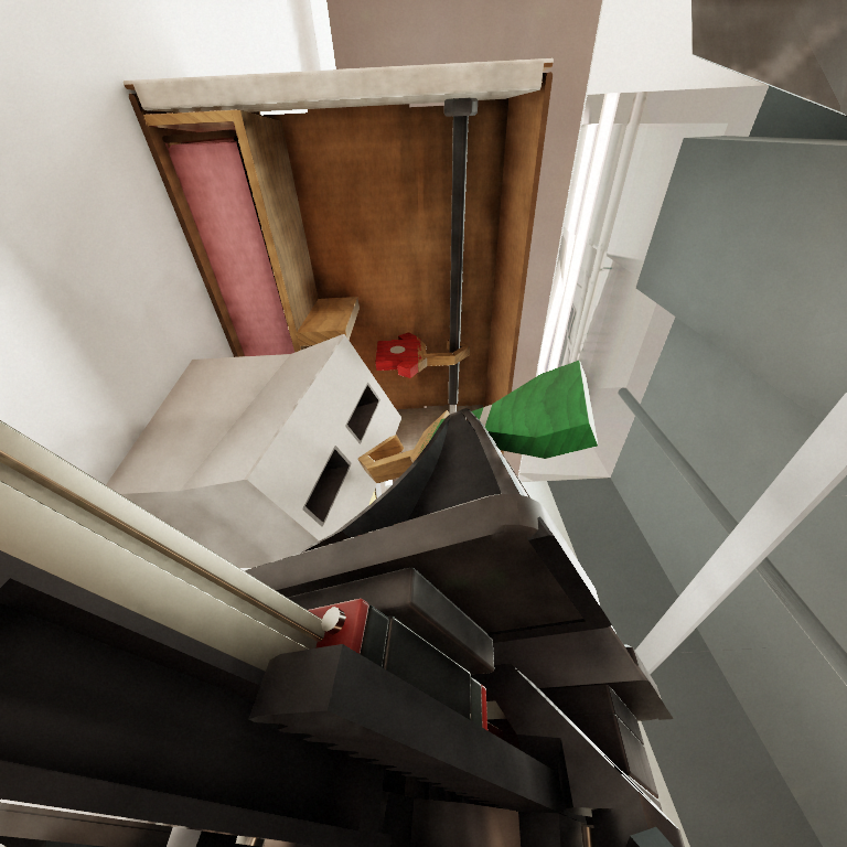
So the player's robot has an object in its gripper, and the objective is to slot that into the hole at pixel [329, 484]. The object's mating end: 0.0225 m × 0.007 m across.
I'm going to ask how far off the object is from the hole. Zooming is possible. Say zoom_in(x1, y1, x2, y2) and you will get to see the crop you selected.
zoom_in(260, 280, 650, 670)
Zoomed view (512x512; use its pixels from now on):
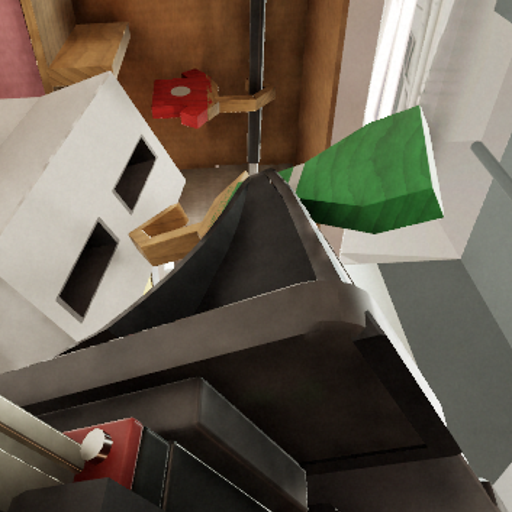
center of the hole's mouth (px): (90, 267)
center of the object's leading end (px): (133, 242)
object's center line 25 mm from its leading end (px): (202, 221)
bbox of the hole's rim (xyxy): [58, 220, 117, 318]
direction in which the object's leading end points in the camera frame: [-0.84, 0.29, 0.47]
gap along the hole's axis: 3 mm
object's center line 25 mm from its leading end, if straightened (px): (205, 231)
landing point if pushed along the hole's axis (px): (125, 244)
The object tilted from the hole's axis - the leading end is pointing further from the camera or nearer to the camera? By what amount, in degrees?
further, 1°
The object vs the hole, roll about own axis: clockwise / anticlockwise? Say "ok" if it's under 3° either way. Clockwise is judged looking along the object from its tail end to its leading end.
clockwise
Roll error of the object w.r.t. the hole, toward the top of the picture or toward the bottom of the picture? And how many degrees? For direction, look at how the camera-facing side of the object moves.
up, 15°
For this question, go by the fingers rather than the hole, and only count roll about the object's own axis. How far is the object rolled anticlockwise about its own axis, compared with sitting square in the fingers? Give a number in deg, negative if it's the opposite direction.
-15
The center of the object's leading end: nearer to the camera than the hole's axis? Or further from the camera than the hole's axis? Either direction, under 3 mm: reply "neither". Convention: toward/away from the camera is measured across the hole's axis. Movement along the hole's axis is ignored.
further
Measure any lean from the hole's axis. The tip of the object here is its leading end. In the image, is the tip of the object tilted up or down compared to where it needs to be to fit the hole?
down
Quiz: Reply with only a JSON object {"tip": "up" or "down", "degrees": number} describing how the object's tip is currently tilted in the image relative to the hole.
{"tip": "down", "degrees": 6}
